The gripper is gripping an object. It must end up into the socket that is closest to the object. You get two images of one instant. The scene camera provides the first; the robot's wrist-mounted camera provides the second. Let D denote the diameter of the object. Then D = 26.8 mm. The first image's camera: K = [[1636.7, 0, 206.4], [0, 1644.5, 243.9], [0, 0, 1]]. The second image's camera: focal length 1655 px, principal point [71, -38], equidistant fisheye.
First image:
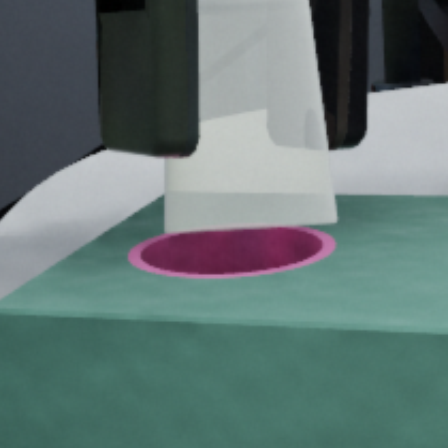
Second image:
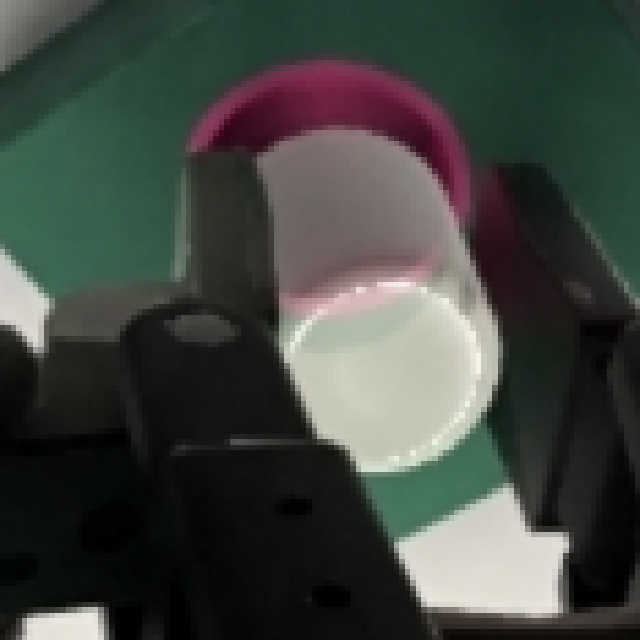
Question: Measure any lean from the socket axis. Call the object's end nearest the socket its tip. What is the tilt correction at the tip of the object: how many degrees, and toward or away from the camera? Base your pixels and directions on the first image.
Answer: 13° away from the camera

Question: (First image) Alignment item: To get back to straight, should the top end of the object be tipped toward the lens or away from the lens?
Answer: The top end should be tipped 13° toward the lens.

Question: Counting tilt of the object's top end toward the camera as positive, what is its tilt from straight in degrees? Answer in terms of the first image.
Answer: -13°

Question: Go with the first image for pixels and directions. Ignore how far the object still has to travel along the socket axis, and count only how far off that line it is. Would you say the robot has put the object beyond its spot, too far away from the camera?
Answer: No

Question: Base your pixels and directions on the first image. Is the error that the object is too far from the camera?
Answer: No

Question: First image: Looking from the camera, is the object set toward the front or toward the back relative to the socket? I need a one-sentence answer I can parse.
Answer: It is set toward the front.

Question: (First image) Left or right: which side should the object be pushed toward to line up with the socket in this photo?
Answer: left

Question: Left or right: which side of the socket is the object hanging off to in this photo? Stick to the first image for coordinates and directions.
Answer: right

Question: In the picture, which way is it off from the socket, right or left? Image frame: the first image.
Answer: right
